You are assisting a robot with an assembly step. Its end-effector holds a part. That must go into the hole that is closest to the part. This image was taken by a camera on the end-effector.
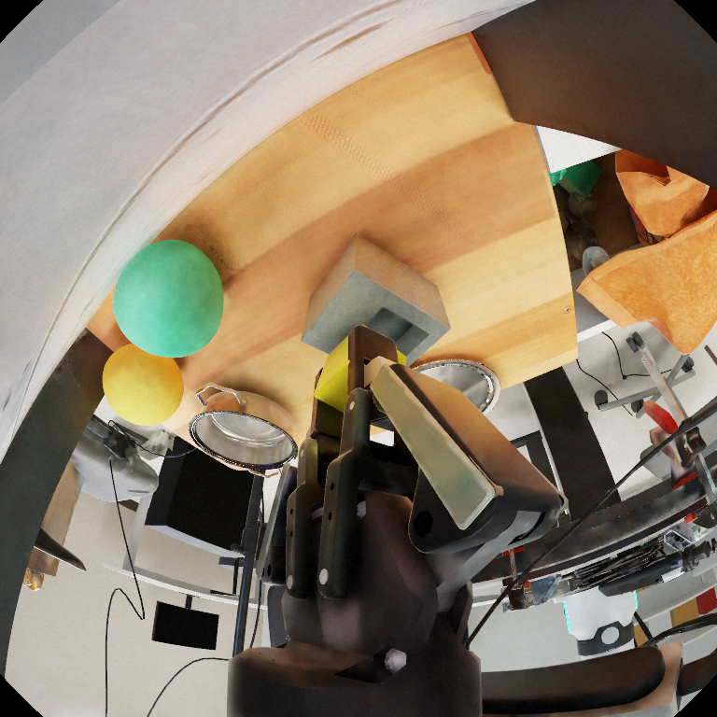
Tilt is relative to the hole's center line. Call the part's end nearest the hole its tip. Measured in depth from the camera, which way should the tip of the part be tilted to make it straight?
Toward the camera

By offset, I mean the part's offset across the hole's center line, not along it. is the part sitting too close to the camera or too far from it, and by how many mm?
too far from the camera, 2.8 mm

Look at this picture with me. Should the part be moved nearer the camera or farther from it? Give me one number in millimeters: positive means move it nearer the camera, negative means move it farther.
+2.8 mm

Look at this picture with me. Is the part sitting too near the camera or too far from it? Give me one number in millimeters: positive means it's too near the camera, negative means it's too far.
-2.8 mm

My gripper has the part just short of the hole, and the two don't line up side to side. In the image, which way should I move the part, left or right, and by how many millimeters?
Right, 11.9 mm

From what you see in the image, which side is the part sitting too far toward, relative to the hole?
The left

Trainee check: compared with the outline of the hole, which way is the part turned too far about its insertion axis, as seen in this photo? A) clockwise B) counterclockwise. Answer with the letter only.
A

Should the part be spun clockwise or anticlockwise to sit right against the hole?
anticlockwise

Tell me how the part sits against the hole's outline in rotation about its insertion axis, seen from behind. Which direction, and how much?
Clockwise, 3 degrees

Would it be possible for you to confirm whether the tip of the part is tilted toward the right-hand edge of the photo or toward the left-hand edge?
It is tilted toward the right-hand edge.

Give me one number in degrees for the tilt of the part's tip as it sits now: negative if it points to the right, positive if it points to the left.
-9°
